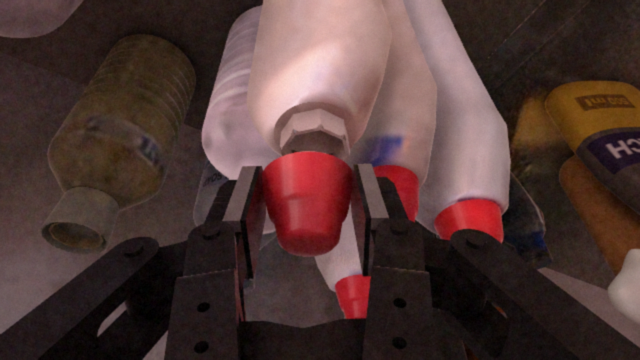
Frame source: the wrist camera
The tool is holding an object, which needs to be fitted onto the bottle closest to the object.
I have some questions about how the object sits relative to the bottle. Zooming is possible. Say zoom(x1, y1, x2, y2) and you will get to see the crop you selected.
zoom(220, 90, 420, 290)
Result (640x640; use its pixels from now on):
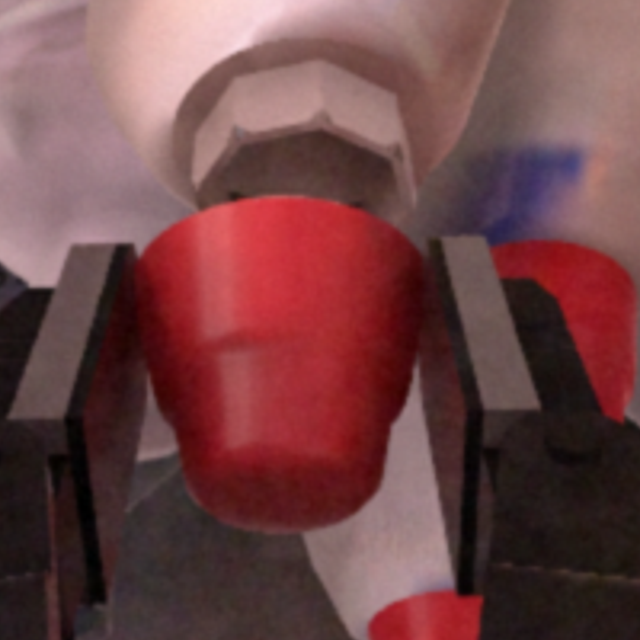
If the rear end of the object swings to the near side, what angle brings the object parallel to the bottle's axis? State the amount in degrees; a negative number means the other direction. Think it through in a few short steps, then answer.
If it were straight, the object would be seen about 48° from end-on
It's seen about 55° from end-on
Its rear end leans 55 - 48 = 7° to the far side, so its leading end points to the near side
=> 7
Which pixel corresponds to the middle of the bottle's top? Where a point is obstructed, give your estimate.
(306, 205)
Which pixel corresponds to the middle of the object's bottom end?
(280, 283)
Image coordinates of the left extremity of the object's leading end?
(132, 286)
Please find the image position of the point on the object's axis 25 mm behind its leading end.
(284, 474)
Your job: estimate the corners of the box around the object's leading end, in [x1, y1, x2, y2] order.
[131, 190, 426, 359]
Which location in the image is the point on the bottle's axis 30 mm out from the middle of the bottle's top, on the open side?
(310, 396)
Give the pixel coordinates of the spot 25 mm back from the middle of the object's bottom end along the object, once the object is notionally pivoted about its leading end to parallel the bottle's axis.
(280, 459)
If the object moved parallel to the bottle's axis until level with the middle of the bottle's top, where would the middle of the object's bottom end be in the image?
(280, 204)
